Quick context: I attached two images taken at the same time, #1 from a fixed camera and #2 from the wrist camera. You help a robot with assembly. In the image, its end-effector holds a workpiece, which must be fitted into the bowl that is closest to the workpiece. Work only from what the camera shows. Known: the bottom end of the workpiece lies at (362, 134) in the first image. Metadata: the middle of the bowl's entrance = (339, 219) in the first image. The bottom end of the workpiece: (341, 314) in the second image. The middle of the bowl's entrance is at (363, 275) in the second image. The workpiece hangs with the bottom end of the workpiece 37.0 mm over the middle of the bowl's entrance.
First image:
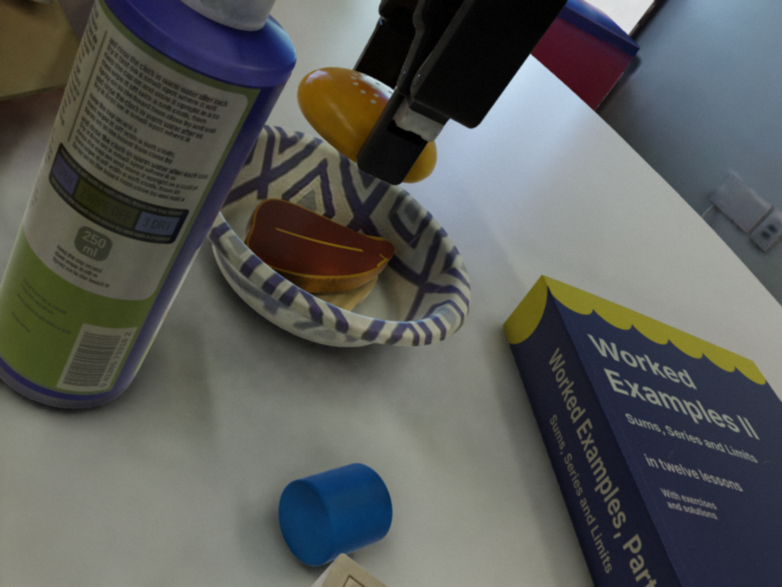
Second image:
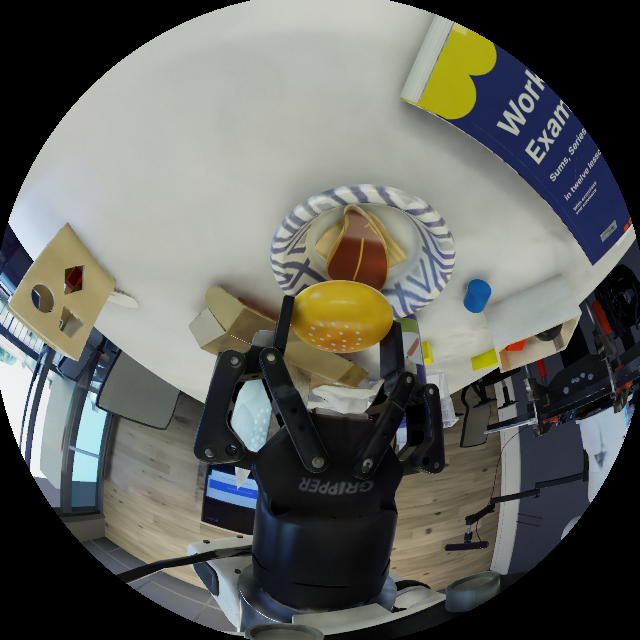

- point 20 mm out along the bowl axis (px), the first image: (360, 186)
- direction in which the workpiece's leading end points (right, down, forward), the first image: [-0.53, 0.69, 0.49]
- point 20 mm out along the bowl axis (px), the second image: (364, 295)
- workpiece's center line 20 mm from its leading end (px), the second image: (340, 339)
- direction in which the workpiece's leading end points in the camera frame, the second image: [0.08, -0.82, 0.57]
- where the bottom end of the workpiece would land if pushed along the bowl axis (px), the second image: (342, 275)
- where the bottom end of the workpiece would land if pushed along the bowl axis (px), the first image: (326, 195)
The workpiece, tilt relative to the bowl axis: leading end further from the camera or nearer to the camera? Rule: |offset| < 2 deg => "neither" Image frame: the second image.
further
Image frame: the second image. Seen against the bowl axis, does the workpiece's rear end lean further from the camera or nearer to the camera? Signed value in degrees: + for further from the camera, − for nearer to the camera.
-2.4
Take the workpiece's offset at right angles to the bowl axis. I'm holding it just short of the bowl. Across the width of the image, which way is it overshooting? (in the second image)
To the left.
